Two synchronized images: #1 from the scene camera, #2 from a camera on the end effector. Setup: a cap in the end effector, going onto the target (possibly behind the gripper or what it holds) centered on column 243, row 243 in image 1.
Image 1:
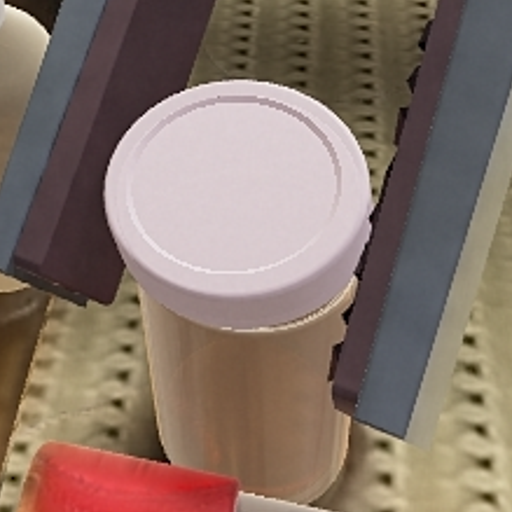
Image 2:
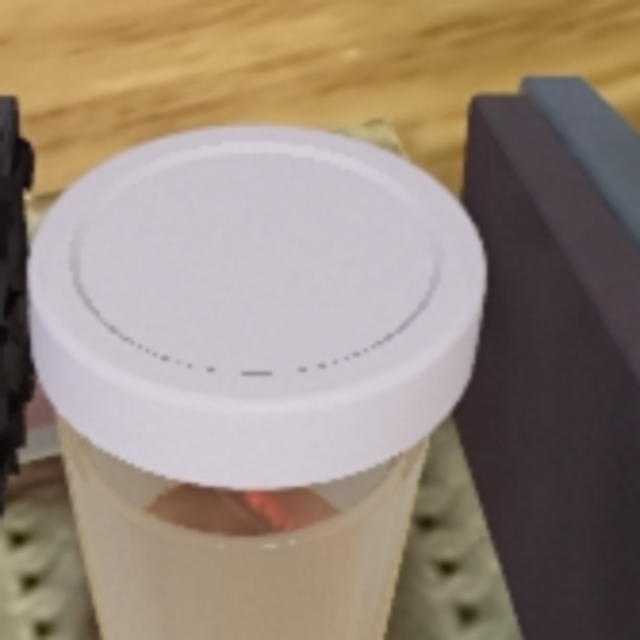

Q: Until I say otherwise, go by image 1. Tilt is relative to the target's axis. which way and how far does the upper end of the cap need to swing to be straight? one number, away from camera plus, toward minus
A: +12.7°

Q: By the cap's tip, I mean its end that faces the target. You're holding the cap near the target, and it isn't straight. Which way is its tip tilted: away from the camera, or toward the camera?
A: away

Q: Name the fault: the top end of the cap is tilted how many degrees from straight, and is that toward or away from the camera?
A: 12.7 degrees toward the camera

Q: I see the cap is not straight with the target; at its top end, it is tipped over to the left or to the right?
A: It is tipped to the left.
